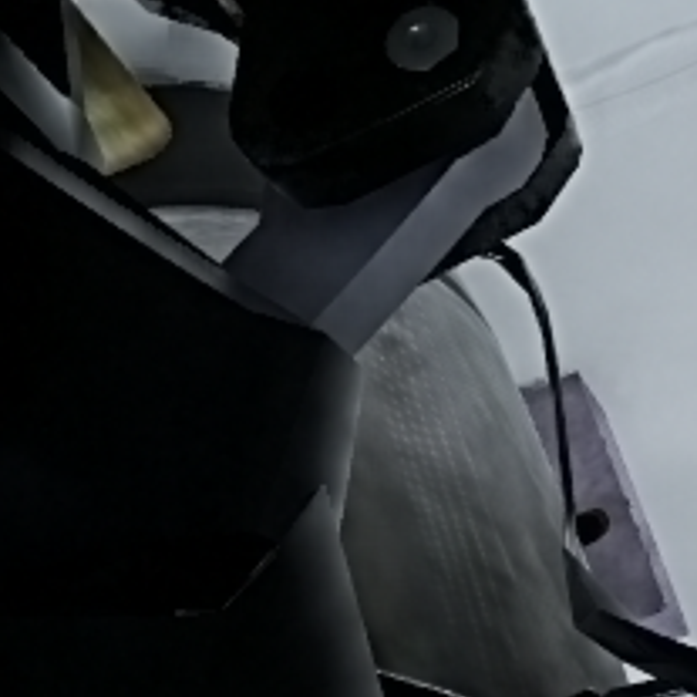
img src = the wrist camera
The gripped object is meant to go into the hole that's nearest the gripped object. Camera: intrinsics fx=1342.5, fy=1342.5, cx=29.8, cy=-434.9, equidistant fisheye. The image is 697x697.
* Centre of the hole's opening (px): (552,542)
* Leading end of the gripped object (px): (112,159)
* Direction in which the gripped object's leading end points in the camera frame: [0.47, 0.78, 0.42]
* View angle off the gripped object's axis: 43°
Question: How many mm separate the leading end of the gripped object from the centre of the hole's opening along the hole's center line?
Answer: Hard to tell at this size: probably 203 to 245 mm. A closer look would help.
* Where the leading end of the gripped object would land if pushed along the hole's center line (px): (479,533)
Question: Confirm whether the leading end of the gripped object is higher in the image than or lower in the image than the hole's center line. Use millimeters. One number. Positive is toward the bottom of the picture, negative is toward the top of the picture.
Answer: -11.5
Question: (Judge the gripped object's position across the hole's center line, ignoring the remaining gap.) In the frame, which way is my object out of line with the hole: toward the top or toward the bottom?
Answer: top
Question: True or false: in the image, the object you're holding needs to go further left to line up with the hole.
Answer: False
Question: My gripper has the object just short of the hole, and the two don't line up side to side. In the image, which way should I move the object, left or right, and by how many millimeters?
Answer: Right, 19.4 mm
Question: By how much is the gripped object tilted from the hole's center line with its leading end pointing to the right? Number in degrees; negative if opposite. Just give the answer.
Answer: -4
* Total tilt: 6°
